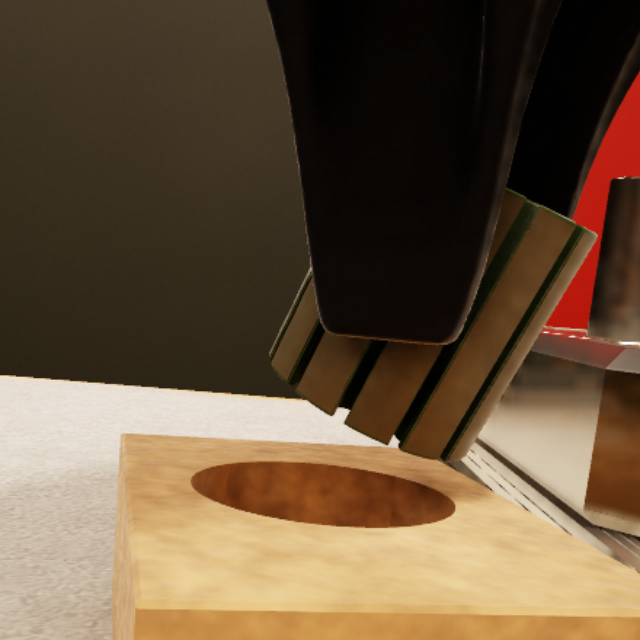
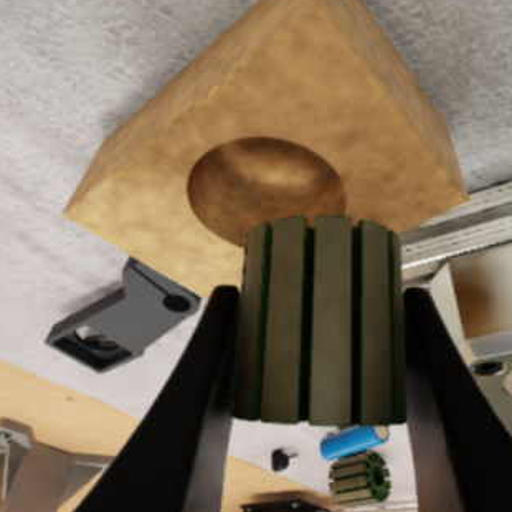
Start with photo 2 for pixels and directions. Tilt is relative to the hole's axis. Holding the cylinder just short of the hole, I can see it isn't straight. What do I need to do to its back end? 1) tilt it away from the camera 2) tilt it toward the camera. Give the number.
2

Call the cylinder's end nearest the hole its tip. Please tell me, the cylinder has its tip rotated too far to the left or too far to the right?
Too far to the left.

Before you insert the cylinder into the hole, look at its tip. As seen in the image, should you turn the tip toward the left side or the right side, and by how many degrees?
The right side, 2 degrees

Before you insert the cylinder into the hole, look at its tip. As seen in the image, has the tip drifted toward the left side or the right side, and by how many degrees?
The left side, 2 degrees

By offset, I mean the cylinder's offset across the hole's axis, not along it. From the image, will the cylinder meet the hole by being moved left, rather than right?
Yes

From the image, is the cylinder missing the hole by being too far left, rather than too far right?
No
